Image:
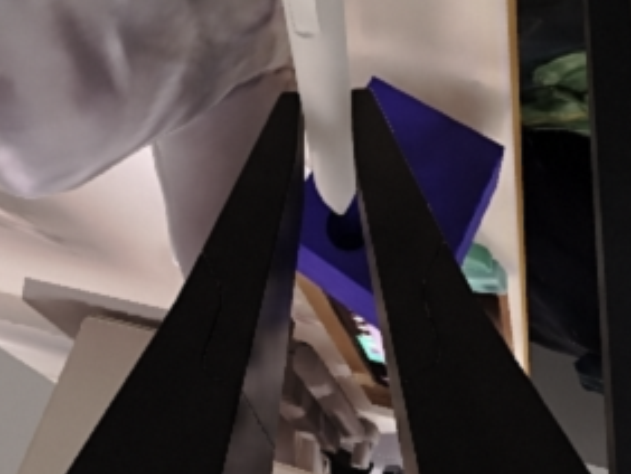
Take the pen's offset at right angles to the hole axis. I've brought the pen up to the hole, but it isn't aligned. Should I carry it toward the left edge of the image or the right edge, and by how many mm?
The right edge, 1.5 mm
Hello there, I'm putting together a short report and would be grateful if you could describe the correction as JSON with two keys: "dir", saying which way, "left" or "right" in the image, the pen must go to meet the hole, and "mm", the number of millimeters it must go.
{"dir": "right", "mm": 1.5}
